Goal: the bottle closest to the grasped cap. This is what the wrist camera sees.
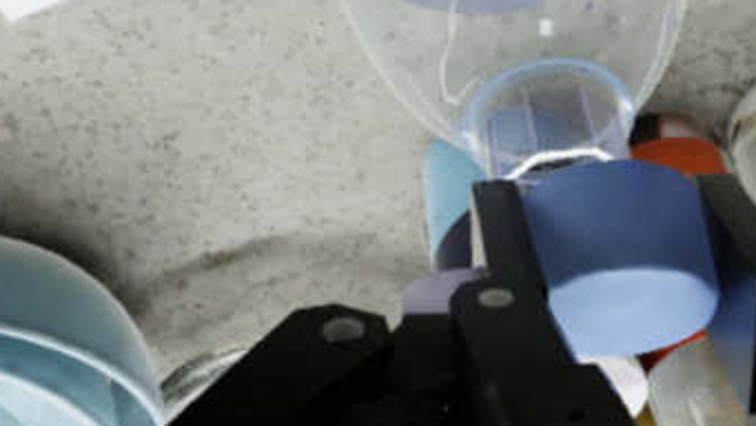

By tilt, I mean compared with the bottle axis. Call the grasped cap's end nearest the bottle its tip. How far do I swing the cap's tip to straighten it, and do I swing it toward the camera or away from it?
7°, away from the camera

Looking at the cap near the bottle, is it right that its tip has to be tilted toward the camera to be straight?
No

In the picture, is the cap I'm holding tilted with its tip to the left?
No

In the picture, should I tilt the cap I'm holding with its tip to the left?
Yes

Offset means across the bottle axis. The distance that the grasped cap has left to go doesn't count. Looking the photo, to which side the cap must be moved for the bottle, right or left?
Left

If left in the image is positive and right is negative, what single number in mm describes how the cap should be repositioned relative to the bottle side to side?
+5.9 mm

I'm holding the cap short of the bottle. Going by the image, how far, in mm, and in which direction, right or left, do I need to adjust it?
5.9 mm, left
